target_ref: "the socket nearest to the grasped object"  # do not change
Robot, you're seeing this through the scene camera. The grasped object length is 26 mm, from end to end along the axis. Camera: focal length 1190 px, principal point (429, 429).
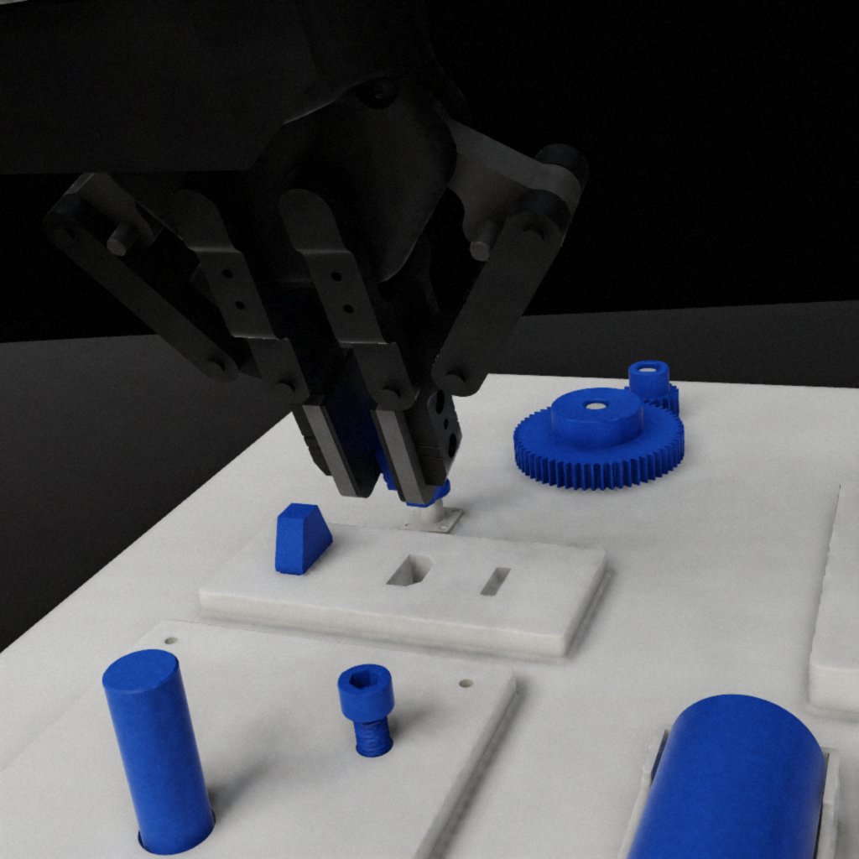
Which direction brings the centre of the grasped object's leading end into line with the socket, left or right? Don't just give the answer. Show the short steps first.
Lower end at (428, 484), socket at (413, 570)
Gap along the axis ≈ 29.9 mm
Pushed straight in, it lands at (438, 573)
Its miss has a component of 25.0 px right
Scale that way ≈ 3.29 px/mm
Offset = 25.0 / 3.29 = 7.6 mm
Final answer: Left
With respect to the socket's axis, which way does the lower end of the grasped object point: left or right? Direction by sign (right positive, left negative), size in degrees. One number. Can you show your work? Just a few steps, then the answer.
Lower end at (428, 484)
10 mm back along its center line: (419, 463)
If it were straight, that would be at (424, 453)
The difference has a component of 6.3 px left
At about 3.47 px/mm, that's 6.3 / 3.47 = 1.8 mm
Its top leans asin(1.8 / 10) = 10° that way, so its lower end points right
Final answer: +10
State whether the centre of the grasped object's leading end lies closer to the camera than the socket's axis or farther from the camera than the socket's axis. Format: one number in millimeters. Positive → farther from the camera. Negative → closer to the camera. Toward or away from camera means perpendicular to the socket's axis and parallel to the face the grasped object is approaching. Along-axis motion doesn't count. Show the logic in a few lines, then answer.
Lower end at (428, 484), socket at (413, 570)
Gap along the axis ≈ 29.9 mm
Pushed straight in, it lands at (438, 573)
Its miss has a component of 6.4 px closer to the camera
Scale that way ≈ 1.64 px/mm
Offset = 6.4 / 1.64 = 3.9 mm
Final answer: -3.9
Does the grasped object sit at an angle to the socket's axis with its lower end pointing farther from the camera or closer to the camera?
Farther
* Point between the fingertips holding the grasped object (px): (391, 458)
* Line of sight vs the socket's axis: 61 degrees
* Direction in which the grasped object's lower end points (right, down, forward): [0.25, 0.65, 0.72]
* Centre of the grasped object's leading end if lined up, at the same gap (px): (402, 482)
